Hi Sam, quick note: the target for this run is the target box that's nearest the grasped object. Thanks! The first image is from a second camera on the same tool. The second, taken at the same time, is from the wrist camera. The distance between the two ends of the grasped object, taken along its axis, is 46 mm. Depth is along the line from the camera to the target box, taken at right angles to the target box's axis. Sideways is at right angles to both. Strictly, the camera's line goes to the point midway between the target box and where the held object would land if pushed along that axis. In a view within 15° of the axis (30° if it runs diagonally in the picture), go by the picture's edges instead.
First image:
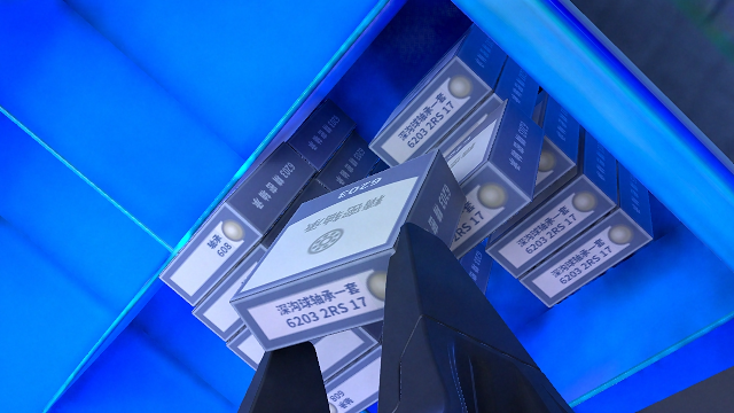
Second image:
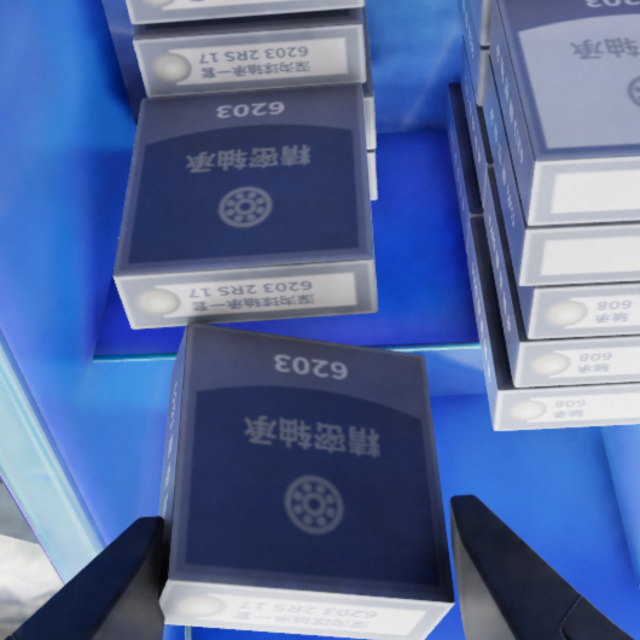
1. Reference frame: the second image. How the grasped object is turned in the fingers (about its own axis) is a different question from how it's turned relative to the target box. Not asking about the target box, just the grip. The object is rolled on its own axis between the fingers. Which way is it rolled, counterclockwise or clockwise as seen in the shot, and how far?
Clockwise, 20°

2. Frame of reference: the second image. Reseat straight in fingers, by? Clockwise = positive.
-20°

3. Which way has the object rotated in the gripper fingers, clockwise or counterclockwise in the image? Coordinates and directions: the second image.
Clockwise

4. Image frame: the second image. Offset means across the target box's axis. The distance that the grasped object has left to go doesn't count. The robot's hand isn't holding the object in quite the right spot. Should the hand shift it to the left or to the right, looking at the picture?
It should shift it to the left.

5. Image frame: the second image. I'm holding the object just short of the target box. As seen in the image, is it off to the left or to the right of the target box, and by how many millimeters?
To the right, 5 mm

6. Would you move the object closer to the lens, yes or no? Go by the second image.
No

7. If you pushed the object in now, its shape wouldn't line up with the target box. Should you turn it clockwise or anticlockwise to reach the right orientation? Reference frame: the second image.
Turn it anticlockwise.

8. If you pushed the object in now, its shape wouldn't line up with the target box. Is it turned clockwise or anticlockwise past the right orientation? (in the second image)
It's turned clockwise past it.

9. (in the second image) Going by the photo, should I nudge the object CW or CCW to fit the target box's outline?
Nudge it 20° CCW.
